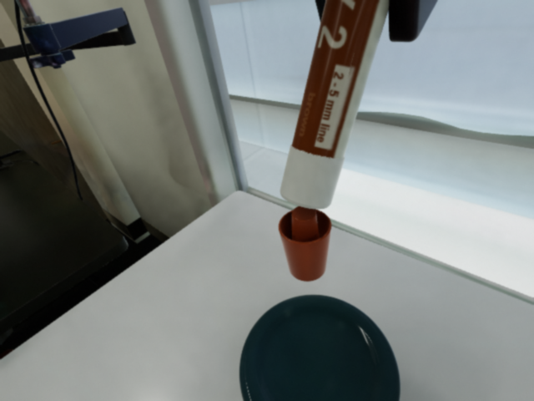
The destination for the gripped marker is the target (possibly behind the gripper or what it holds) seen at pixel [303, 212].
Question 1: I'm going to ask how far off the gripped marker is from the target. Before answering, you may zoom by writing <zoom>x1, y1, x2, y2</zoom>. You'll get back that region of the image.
<zoom>240, 100, 390, 250</zoom>
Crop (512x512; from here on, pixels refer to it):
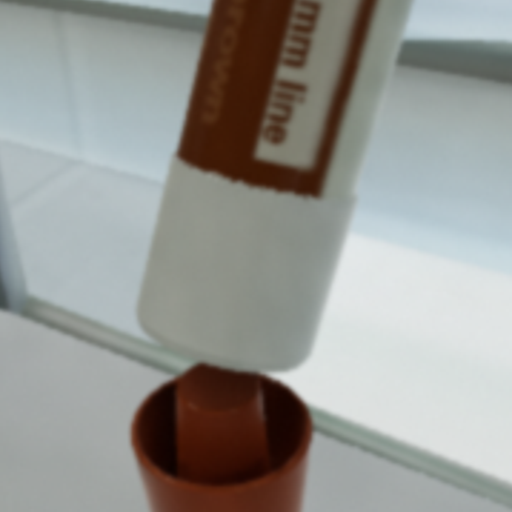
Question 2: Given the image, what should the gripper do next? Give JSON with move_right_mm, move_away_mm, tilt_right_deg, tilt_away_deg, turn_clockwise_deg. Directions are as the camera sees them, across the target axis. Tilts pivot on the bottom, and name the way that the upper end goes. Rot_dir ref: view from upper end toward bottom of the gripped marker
{"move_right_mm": -0.6, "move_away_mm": -1.4, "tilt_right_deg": -17, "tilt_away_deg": -18, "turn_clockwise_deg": 0}
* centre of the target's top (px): (217, 384)
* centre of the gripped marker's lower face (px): (220, 338)
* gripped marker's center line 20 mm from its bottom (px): (273, 138)
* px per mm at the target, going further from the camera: 6.4
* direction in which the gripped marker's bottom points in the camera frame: [-0.20, 0.92, 0.34]
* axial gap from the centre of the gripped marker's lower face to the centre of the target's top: 4.6 mm
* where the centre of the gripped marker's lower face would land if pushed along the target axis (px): (223, 374)
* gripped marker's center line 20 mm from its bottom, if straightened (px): (209, 155)
